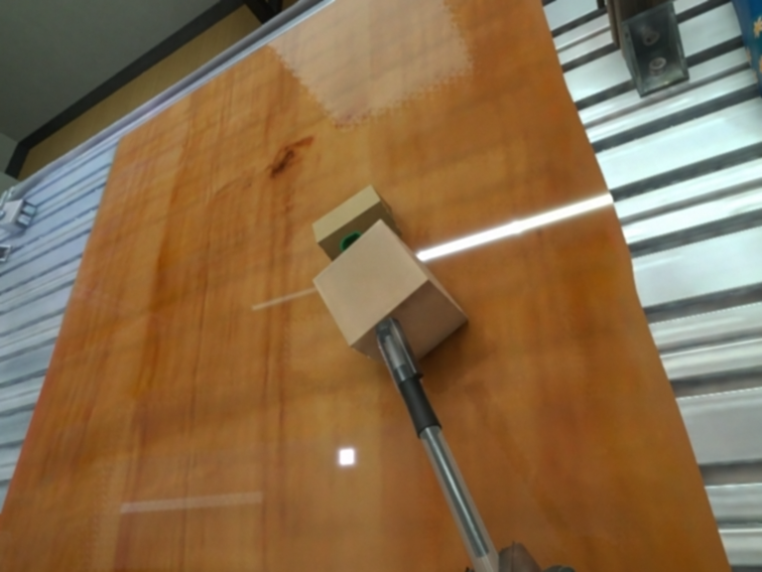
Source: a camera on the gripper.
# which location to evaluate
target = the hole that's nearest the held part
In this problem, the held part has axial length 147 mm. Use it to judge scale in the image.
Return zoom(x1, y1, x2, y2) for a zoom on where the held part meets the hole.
zoom(240, 160, 470, 390)
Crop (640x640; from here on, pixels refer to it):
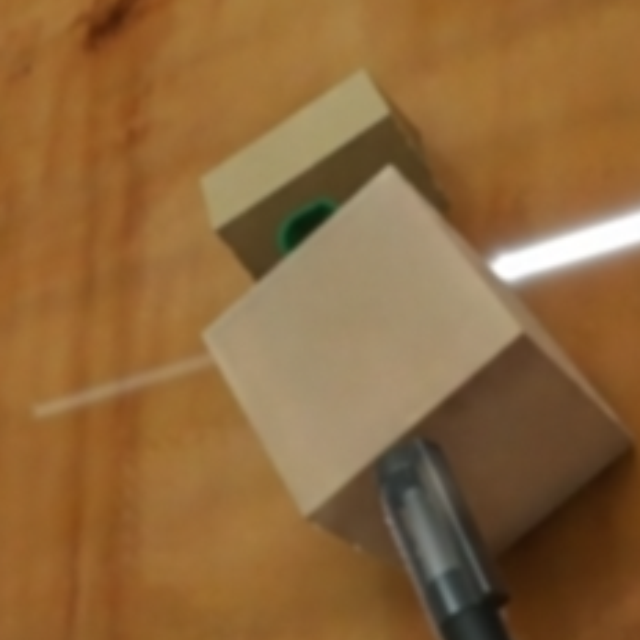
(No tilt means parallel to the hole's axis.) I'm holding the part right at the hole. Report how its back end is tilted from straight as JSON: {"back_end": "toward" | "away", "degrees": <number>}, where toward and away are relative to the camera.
{"back_end": "away", "degrees": 11}
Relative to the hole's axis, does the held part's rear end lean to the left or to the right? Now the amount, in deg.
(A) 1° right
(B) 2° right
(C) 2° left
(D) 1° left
B
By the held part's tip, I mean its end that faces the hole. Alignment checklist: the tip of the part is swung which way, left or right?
left
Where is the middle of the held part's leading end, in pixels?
(404, 459)
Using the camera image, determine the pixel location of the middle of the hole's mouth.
(314, 233)
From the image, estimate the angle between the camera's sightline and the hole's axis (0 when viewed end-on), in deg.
27°
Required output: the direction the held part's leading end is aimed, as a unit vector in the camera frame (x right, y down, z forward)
[-0.30, -0.63, 0.72]
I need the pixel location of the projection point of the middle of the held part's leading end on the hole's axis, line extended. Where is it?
(403, 457)
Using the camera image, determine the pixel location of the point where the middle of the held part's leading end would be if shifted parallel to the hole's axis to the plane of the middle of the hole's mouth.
(315, 234)
